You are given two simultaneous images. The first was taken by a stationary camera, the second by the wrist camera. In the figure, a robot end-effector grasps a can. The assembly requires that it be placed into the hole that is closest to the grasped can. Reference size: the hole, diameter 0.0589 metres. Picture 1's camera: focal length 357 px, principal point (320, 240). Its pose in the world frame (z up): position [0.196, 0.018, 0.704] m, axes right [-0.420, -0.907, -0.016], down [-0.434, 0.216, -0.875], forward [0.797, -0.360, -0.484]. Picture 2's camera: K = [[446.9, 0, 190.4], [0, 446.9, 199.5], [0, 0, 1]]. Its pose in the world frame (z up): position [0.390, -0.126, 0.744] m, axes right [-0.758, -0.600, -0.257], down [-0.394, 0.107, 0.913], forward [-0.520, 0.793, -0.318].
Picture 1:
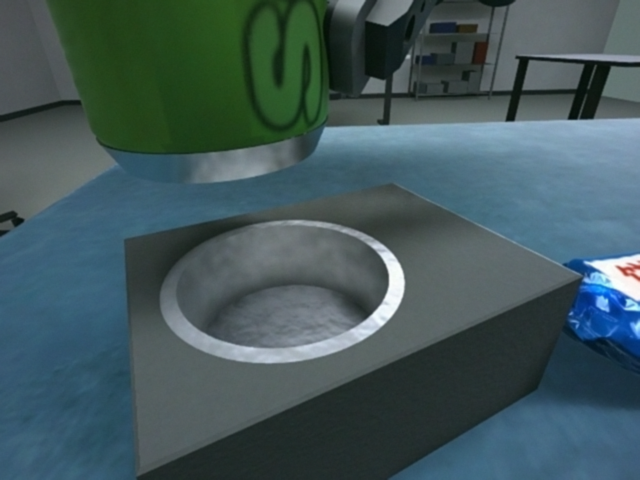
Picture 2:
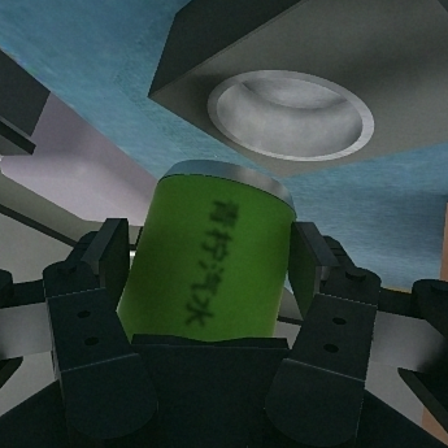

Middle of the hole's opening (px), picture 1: (284, 271)
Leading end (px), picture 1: (223, 148)
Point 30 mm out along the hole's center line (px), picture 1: (277, 169)
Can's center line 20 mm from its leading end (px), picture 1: (208, 62)
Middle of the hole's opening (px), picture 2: (286, 122)
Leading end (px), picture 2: (229, 187)
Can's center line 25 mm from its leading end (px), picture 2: (214, 248)
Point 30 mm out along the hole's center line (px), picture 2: (271, 188)
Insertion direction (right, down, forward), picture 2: [0.26, -0.91, 0.32]
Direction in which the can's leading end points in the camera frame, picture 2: [0.26, -0.92, 0.28]
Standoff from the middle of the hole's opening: 34 mm
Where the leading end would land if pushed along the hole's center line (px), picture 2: (248, 113)
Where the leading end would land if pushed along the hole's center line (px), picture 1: (240, 258)
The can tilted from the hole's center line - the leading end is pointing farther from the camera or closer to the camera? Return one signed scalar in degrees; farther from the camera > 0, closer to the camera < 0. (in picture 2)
-2
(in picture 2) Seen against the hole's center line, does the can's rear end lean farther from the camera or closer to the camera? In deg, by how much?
2° farther
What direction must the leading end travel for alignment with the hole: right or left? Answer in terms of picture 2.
Right
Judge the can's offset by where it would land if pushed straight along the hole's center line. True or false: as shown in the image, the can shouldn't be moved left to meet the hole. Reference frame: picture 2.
True
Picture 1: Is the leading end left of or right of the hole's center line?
Left
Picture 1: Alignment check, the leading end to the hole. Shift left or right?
Right
